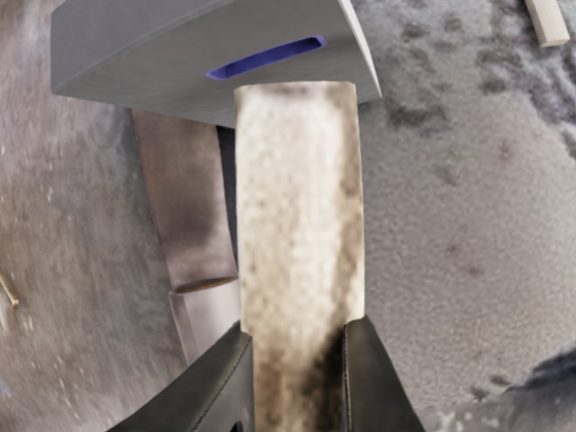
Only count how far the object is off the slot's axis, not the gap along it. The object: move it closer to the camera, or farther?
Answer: Farther
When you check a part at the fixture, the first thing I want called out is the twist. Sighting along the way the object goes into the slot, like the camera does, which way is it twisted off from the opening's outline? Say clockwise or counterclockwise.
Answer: clockwise
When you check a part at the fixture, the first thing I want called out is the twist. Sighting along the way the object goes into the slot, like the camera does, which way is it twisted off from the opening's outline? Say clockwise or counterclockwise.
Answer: clockwise
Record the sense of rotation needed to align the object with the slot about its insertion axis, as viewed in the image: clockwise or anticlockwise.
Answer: anticlockwise
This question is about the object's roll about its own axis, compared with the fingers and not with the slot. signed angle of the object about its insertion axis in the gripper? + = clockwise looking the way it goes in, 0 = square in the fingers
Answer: +7°
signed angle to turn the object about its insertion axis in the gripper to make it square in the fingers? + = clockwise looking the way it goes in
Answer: -7°
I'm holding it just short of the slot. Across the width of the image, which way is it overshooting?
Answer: To the right.
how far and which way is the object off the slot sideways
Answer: 4.6 mm right
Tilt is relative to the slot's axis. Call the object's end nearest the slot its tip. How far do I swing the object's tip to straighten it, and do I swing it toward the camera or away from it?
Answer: 3°, toward the camera
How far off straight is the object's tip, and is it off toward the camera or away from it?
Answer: 3°, away from the camera
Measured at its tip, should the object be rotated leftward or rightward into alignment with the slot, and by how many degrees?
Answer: Leftward, 9°
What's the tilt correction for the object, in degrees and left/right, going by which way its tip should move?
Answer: 9° left
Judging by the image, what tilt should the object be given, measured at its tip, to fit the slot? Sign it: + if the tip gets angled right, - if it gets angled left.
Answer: -9°
